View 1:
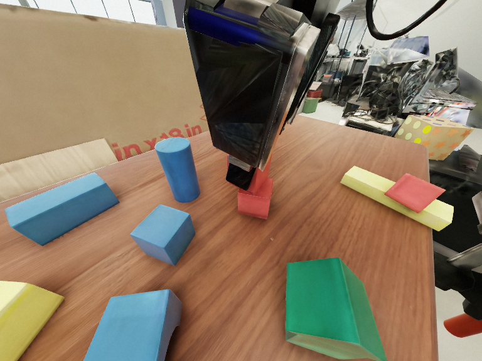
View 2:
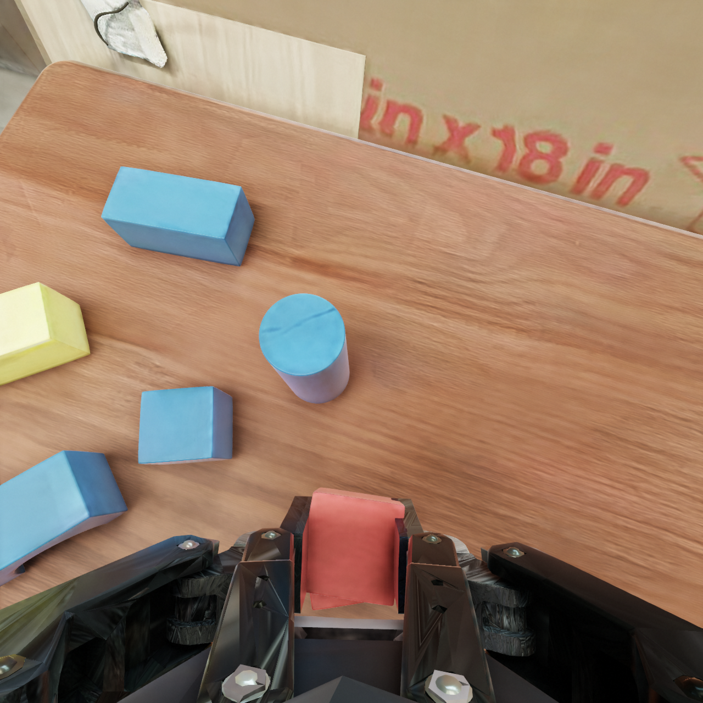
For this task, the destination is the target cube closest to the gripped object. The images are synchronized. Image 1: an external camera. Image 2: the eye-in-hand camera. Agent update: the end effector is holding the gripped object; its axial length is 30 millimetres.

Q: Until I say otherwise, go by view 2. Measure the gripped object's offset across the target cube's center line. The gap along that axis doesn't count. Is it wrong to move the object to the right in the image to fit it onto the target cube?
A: Yes
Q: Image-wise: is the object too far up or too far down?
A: Too far up
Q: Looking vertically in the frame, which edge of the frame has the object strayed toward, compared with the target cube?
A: The top edge
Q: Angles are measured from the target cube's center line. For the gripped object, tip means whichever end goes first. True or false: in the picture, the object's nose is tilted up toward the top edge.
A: True
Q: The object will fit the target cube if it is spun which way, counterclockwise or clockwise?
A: counterclockwise
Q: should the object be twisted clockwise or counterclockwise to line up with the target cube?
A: counterclockwise
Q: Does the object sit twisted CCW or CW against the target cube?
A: It sits twisted 18° CW.
